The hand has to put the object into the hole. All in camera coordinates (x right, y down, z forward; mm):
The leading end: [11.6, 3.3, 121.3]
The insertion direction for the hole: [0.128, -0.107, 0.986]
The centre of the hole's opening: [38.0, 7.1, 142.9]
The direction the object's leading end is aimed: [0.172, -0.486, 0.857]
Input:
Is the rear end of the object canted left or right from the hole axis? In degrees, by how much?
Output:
3° left
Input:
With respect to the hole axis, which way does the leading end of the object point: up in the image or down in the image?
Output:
Up
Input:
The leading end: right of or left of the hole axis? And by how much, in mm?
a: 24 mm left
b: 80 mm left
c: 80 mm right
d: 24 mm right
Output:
a
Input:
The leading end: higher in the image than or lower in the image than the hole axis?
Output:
Higher
